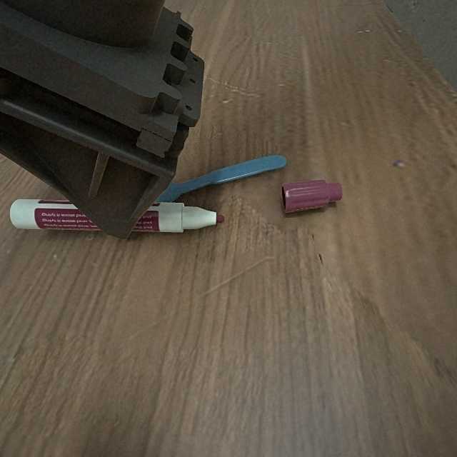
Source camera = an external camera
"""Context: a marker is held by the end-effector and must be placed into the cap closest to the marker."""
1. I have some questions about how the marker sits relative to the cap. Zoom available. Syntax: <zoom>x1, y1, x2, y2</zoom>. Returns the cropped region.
<zoom>140, 130, 290, 280</zoom>
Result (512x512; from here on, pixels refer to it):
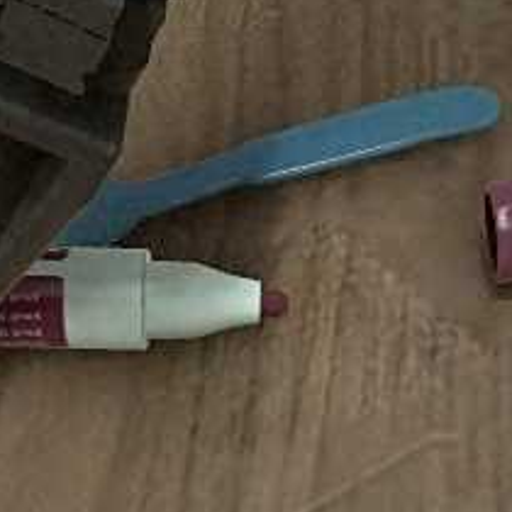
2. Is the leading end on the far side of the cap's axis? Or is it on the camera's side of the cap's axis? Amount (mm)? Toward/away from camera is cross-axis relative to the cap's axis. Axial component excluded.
Unclear from this view: somewhere between 1.0 mm to the camera's side and 15.0 mm to the far side. I'd look again from closer, or from another side.
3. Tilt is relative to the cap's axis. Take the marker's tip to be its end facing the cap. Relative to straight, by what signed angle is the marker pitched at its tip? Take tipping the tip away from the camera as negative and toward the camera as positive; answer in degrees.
-9°
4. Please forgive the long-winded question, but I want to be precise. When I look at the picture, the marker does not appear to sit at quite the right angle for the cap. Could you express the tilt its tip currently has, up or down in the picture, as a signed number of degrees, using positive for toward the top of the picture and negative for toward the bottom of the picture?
-8°
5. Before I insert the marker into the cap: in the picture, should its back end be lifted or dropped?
Dropped
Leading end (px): (287, 302)
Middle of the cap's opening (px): (491, 233)
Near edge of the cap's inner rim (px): (496, 231)
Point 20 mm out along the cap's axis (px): (372, 248)
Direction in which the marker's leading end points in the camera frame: [1.00, 0.02, 0.07]
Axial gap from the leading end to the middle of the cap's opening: 35.7 mm
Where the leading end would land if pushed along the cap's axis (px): (495, 277)
